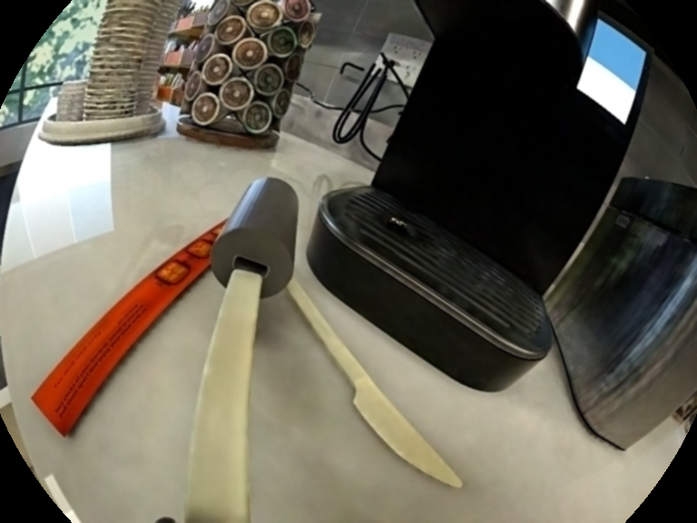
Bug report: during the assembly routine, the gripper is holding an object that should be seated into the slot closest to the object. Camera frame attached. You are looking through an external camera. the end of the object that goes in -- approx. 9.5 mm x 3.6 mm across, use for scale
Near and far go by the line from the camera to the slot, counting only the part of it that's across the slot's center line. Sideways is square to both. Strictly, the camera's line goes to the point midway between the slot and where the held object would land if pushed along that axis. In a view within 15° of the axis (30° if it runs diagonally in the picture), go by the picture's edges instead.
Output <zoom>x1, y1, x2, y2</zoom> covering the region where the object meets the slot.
<zoom>170, 220, 330, 380</zoom>
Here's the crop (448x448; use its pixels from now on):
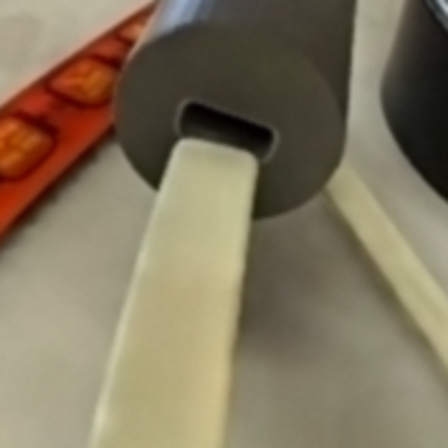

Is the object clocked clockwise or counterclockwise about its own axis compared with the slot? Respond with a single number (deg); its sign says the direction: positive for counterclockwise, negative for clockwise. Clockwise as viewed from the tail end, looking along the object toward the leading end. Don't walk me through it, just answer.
7

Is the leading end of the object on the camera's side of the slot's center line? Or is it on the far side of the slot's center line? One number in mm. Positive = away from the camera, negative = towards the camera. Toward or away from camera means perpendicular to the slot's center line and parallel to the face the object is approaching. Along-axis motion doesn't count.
0.0

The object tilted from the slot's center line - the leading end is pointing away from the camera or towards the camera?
away

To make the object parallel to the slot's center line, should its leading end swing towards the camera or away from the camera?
towards

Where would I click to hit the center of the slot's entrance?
(225,132)

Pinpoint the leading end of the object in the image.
(217,151)

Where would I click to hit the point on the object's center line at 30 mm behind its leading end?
(172,365)

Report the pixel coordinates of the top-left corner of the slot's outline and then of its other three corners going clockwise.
(186,98), (278,130), (264,163), (175,133)

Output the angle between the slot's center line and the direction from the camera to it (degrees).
38°

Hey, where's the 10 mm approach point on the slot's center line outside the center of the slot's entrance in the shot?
(210,189)

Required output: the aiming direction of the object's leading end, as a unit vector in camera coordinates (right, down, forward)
[-0.18, -0.50, 0.85]

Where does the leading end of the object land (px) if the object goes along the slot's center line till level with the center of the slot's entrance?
(223,131)
